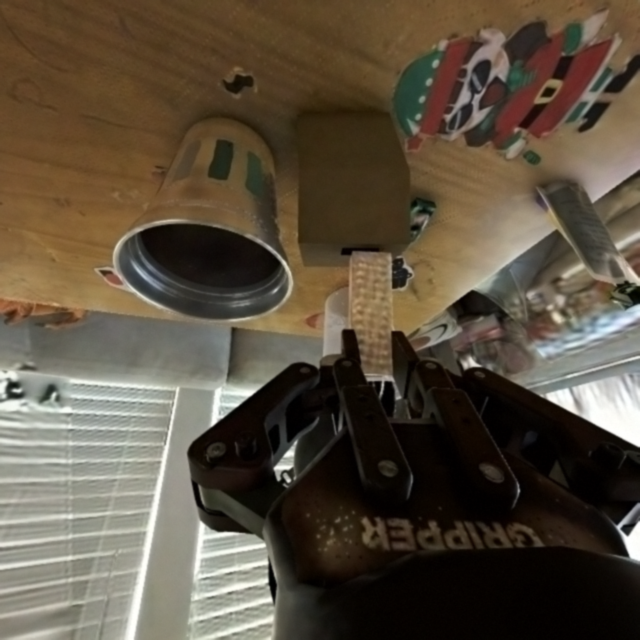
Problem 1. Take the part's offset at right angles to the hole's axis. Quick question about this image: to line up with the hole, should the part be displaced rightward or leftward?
It should be displaced leftward.

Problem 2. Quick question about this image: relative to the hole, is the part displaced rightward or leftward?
It's displaced rightward.

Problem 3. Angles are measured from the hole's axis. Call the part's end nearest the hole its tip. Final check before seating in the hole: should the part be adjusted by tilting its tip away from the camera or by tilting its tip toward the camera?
It should be adjusted by tilting its tip 10.2° toward the camera.

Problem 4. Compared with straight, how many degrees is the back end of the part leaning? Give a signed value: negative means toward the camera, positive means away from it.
-10.2°
